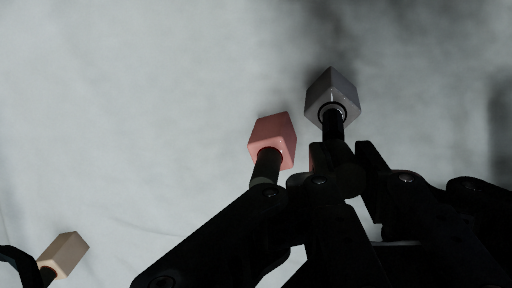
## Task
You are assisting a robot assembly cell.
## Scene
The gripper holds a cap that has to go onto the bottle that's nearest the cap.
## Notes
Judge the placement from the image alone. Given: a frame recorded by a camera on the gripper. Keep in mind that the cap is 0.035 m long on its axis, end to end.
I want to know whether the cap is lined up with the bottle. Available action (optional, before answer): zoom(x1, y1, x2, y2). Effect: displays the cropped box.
zoom(250, 110, 380, 240)
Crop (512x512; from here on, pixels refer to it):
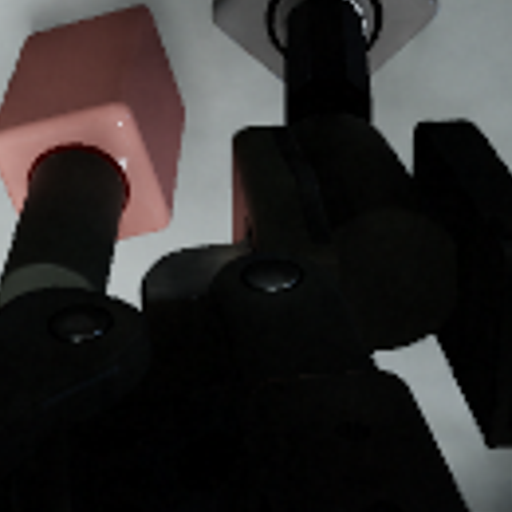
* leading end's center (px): (329, 173)
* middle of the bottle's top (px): (328, 116)
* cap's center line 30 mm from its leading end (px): (376, 264)
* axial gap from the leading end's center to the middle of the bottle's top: 15.6 mm
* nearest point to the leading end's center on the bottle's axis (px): (330, 174)
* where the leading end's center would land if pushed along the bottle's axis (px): (327, 116)
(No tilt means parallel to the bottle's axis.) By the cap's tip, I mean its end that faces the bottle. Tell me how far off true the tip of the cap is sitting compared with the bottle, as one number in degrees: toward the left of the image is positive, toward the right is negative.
9°
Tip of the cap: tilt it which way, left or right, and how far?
9° to the right
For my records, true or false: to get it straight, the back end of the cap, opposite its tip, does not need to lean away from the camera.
False
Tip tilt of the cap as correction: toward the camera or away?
As correction, the tip should be tilted 11° toward the camera.
